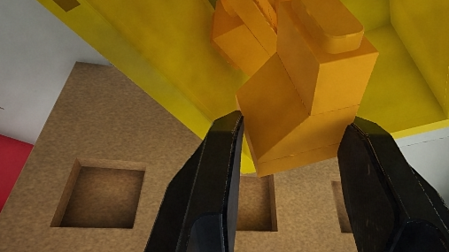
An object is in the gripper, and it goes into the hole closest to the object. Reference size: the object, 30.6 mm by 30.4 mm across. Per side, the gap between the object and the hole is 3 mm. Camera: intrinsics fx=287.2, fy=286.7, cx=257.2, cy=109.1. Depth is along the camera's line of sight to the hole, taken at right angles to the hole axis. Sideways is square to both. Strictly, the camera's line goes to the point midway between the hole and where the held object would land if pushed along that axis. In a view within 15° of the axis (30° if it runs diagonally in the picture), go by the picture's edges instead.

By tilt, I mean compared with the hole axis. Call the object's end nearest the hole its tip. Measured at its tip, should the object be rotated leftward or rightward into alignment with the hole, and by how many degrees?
Leftward, 14°
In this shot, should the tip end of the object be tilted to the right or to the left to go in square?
It should be tilted to the left.
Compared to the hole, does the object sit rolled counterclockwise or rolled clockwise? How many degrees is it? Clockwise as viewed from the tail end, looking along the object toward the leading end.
counterclockwise, 13°
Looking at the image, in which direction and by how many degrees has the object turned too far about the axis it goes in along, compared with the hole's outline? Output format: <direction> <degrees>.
counterclockwise 13
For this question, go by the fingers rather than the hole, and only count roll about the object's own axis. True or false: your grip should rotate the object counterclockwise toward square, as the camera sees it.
False
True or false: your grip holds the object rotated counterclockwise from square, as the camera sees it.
True
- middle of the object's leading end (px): (285, 132)
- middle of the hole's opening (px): (244, 197)
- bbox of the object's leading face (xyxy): [237, 96, 340, 178]
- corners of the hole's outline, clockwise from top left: (213, 166), (273, 169), (277, 231), (209, 230)
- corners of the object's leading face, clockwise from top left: (237, 112), (308, 96), (340, 156), (257, 178)
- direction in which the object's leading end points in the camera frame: [0.02, 0.65, 0.76]
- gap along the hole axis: 70 mm
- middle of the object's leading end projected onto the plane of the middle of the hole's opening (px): (249, 198)
